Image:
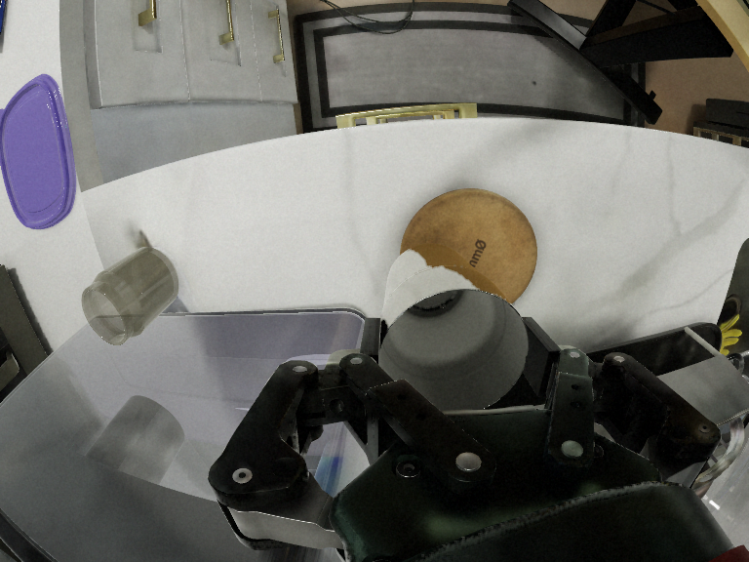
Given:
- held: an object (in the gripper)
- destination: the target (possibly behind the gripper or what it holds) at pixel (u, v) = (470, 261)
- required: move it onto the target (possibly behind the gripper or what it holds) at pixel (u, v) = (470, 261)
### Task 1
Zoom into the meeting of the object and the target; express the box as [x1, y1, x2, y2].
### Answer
[250, 90, 580, 420]
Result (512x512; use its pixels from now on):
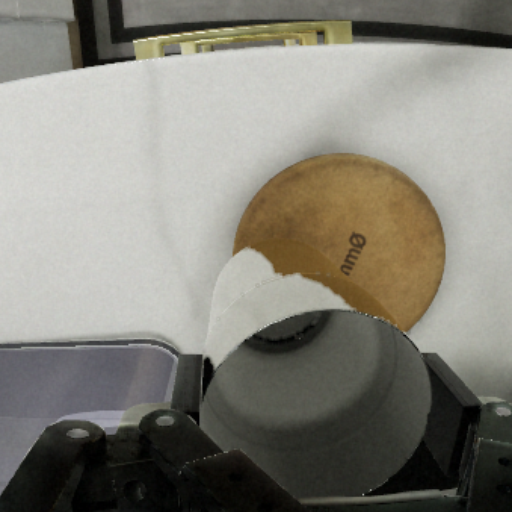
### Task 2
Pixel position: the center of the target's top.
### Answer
[342, 266]
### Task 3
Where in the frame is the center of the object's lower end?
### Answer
[275, 295]
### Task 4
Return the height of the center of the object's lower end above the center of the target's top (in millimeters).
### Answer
10.2 mm
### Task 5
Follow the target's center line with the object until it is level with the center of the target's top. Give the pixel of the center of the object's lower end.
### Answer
[275, 285]
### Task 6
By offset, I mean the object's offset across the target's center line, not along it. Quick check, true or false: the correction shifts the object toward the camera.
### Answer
True
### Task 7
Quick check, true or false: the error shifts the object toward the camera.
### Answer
False
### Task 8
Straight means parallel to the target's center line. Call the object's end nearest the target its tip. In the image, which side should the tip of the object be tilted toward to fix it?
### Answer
Right
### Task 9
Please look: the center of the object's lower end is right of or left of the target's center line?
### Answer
Left
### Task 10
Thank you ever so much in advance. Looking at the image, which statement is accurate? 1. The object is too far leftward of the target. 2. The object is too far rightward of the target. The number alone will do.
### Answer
1
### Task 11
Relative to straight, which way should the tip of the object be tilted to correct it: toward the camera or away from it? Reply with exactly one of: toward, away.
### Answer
toward
